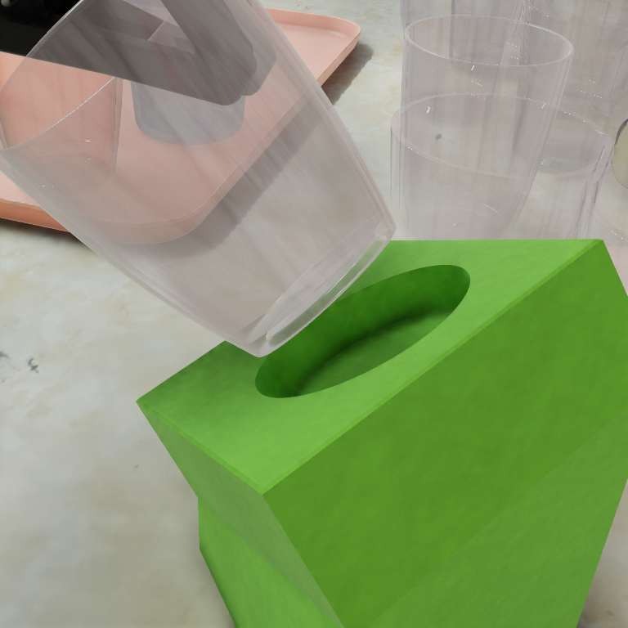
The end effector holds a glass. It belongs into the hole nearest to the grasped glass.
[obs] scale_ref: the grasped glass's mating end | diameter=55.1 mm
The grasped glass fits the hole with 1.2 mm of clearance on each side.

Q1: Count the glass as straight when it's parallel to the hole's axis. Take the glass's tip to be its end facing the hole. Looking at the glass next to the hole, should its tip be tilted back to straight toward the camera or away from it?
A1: Its tip should be tilted back away from the camera.
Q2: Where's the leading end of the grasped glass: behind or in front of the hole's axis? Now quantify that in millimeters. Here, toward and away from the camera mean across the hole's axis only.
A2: Behind, 11 mm
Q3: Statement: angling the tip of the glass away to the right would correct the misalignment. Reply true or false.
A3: false
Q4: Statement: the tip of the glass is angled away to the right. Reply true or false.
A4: true
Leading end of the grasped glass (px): x=326, y=291
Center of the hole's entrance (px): x=359, y=327
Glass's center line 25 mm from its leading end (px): x=257, y=218
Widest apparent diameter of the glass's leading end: 194 px
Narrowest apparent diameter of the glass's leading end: 23 px
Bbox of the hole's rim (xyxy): [255, 264, 469, 397]
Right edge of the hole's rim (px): x=465, y=269
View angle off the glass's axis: 83°
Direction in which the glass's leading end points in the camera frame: [0.69, 0.72, 0.13]
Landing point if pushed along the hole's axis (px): x=343, y=320
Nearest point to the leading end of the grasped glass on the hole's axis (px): x=342, y=296
